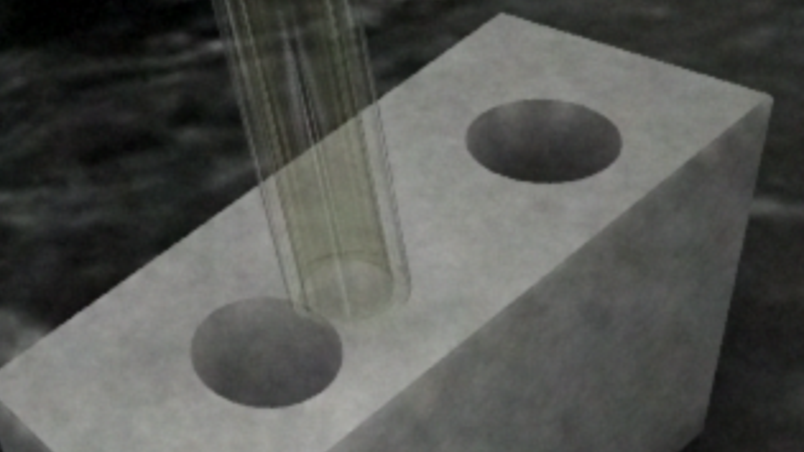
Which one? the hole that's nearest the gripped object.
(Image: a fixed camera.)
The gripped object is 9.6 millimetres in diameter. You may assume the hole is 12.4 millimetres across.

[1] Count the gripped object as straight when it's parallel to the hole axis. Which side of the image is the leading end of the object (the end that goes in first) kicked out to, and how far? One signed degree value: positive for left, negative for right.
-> -5°

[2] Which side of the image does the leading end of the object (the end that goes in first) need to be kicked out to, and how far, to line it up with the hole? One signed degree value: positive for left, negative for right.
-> 5°

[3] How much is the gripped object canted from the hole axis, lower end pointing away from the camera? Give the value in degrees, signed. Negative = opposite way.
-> -5

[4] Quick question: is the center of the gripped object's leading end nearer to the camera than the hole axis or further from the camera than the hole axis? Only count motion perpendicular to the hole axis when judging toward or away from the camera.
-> further
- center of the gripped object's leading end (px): (348, 290)
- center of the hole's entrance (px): (264, 350)
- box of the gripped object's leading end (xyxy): [287, 252, 411, 330]
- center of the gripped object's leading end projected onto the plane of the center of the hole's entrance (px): (350, 318)
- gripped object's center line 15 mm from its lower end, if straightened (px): (337, 156)
